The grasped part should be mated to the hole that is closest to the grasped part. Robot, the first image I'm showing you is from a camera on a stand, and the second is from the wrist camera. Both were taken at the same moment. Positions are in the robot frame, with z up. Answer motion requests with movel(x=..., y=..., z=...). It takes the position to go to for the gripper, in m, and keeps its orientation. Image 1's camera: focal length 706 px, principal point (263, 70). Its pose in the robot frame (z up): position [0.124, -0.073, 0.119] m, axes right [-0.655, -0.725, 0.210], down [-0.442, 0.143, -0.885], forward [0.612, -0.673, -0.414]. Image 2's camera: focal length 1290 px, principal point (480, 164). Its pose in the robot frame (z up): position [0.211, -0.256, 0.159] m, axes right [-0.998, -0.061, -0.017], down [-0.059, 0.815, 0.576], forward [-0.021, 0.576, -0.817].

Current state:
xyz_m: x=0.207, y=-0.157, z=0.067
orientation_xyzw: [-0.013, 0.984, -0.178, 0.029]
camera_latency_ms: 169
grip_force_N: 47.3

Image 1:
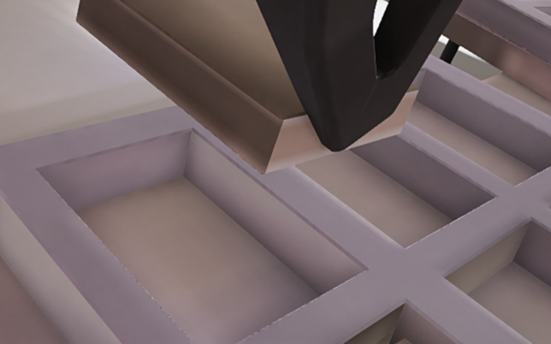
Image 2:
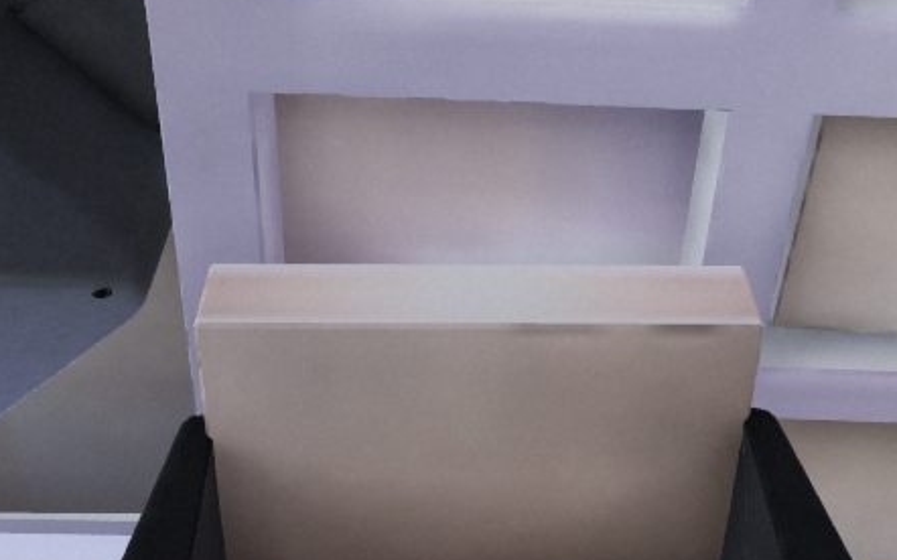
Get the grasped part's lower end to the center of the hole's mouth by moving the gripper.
movel(x=0.206, y=-0.155, z=0.035)

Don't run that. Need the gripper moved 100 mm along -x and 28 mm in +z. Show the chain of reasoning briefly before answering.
Now at x=0.207, y=-0.157, z=0.067
Move by x=-0.100, y=0.000, z=0.028
x: 0.207 - 0.100 = 0.107
y: -0.157 + 0.000 = -0.157
z: 0.067 + 0.028 = 0.095
Answer: movel(x=0.107, y=-0.157, z=0.095)
